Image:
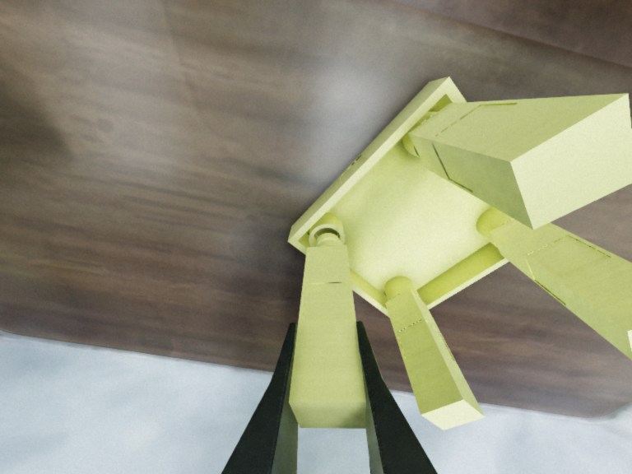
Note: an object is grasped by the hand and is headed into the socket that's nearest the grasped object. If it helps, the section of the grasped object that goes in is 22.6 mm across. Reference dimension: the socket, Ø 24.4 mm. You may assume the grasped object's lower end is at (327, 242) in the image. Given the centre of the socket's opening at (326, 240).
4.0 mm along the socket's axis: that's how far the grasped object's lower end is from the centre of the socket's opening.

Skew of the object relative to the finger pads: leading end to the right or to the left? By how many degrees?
1° right
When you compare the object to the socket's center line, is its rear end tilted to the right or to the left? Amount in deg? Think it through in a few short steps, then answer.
Leading end at (327, 242)
50 mm back along its center line: (328, 284)
If it were straight, that would be at (329, 279)
The difference has a component of 1.1 px to the left
At about 1.46 px/mm, that's 1.1 / 1.46 = 0.8 mm
Its rear end leans asin(0.8 / 50) = 1° that way, so its leading end points to the right
Answer: 1° left
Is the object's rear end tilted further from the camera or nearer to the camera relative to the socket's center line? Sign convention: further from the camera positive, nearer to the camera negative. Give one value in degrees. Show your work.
If it were straight, the object would be seen about 31° from end-on
It's seen about 36° from end-on
Its rear end leans 36 - 31 = 5° further from the camera, so its leading end points nearer to the camera
Answer: 5
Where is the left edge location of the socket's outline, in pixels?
(312, 240)
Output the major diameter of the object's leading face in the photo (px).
24
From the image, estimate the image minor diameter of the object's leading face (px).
19
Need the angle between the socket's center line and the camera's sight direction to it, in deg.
30
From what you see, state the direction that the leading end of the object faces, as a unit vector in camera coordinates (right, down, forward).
[0.04, -0.57, 0.82]
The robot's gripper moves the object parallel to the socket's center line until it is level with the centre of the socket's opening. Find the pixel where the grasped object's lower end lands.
(327, 239)
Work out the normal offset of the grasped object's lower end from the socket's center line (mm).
1.0
